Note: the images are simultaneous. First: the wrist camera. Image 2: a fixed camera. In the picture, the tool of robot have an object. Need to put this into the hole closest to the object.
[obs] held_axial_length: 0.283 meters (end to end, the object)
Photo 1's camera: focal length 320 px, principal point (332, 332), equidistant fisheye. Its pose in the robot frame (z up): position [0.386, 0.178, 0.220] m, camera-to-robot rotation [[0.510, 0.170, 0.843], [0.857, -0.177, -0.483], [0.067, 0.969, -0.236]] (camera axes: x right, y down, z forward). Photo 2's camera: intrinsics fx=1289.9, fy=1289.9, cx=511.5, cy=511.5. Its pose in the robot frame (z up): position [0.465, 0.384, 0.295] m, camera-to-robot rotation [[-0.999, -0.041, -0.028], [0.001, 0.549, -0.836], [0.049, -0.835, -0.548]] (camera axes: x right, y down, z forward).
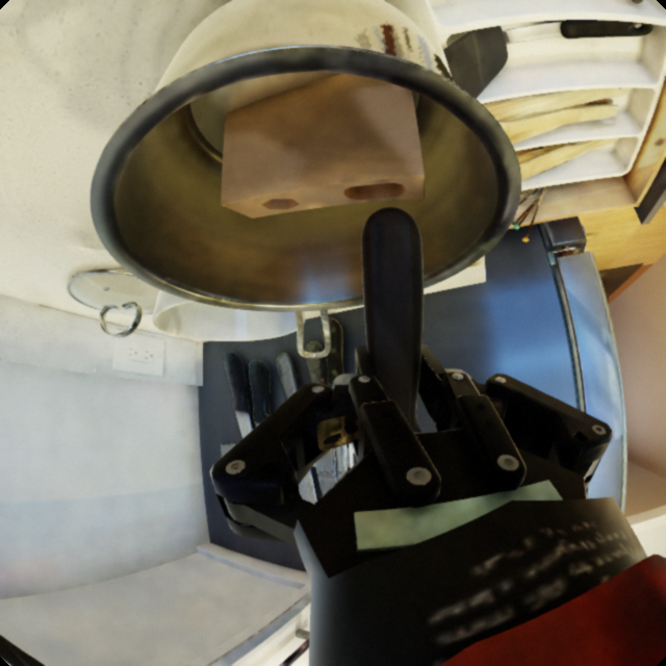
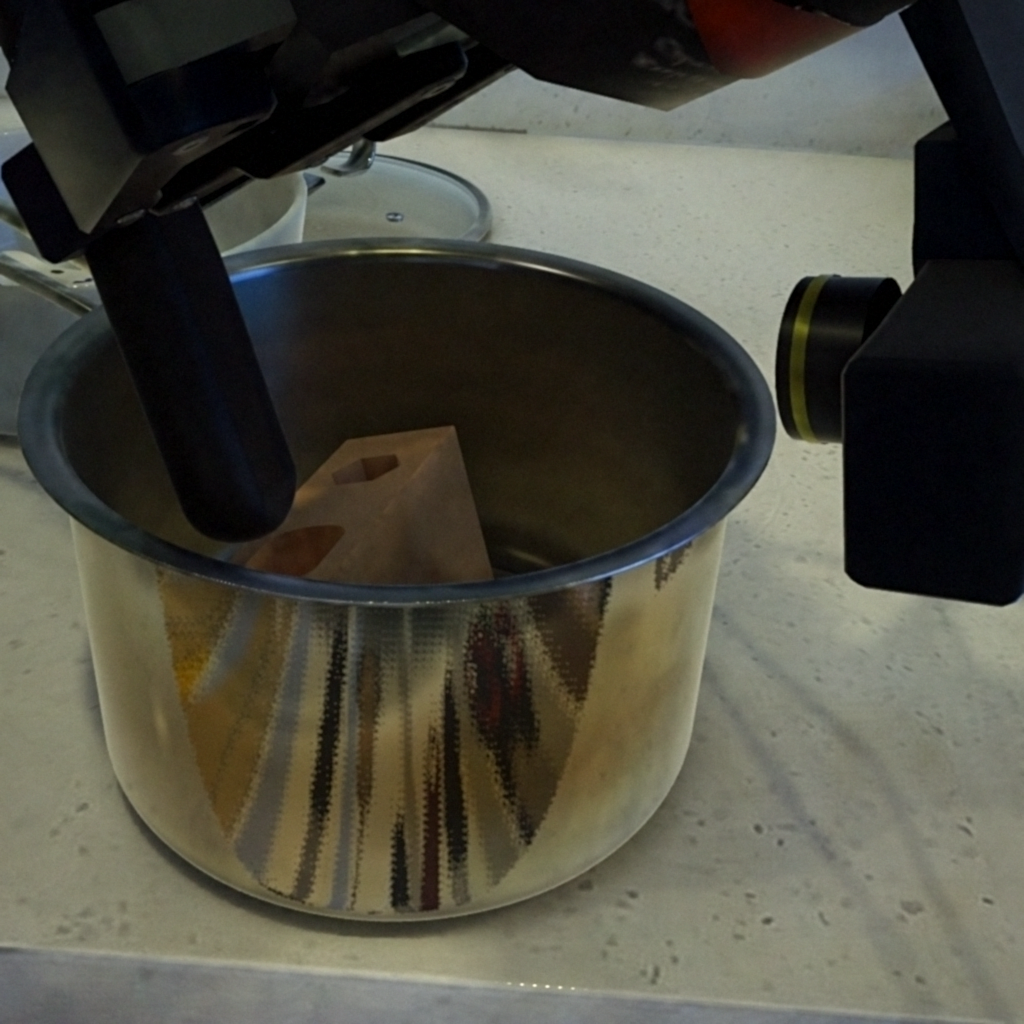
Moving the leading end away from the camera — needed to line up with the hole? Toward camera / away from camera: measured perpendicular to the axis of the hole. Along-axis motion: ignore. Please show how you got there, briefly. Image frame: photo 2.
Photo 2: leading end at (258, 536), hole at (290, 554)
Photo 1: leading end at (389, 207), hole at (375, 191)
Let g be the gap along the axis, d the offset away from photo 2's camera, and s the offset to the right in photo 2
s ≈ -5.6 mm
In photo 2 it looks 6.1 mm out along the axis: 0.93 g + 0.36 d = 6.1
In photo 1 it looks 6.7 mm across the axis (right is positive): -0.78 d - 0.62 s = 6.7
Solving: g = 8.2 mm, d = -4.1 mm
Answer: Yes
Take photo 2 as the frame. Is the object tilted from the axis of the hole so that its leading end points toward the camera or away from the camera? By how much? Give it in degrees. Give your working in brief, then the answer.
If it were straight, the object would be seen about 70° from end-on
It's seen about 73° from end-on
Its tail end leans 73 - 70 = 3° away from the camera, so its leading end points toward the camera
Answer: Toward, 3°
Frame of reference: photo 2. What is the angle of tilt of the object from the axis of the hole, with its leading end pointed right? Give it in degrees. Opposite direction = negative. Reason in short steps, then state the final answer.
Leading end at (258, 536)
50 mm back along its center line: (176, 328)
If it were straight, that would be at (189, 326)
The difference has a component of 12.6 px left
At about 4.76 px/mm, that's 12.6 / 4.76 = 2.6 mm
Its tail end leans asin(2.6 / 50) = 3° that way, so its leading end points right
Answer: 3
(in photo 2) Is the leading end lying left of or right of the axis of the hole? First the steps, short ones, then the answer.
Leading end at (258, 536), hole at (290, 554)
Gap along the axis ≈ 8.1 mm
Pushed straight in, it lands at (269, 567)
Its miss has a component of 24.5 px left
Scale that way ≈ 4.38 px/mm
Offset = 24.5 / 4.38 = 5.6 mm
Answer: Left
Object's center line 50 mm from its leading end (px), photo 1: (394, 307)
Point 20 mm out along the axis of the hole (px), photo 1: (377, 230)
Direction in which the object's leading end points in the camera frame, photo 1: [-0.05, -0.98, -0.17]
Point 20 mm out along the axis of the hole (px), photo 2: (265, 476)
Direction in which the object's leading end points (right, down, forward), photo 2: [0.29, 0.90, 0.34]
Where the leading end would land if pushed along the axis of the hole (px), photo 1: (388, 192)
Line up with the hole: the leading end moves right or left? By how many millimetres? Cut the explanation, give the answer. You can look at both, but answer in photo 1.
Left, 6.6 mm
